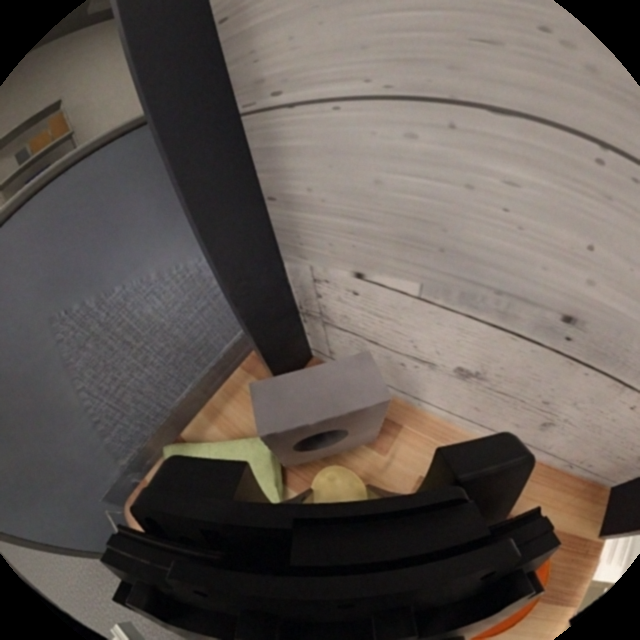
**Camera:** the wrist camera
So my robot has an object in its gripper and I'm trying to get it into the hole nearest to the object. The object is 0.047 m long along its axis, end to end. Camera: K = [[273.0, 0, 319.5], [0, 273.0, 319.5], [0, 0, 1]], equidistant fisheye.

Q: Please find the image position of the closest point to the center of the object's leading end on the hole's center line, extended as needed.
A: (329, 467)

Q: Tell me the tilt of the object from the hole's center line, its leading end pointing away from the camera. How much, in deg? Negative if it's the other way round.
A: -6

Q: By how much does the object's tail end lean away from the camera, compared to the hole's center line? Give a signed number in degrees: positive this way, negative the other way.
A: 6

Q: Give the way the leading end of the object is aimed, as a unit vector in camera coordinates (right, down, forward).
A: [-0.29, -0.77, 0.57]

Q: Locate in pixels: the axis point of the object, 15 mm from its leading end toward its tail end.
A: (336, 490)

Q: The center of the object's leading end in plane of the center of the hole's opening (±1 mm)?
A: no

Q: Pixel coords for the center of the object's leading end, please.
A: (328, 466)

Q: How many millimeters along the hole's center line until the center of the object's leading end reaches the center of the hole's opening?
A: 17.5 mm

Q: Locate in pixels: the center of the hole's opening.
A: (321, 441)

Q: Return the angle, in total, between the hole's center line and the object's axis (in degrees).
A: 6
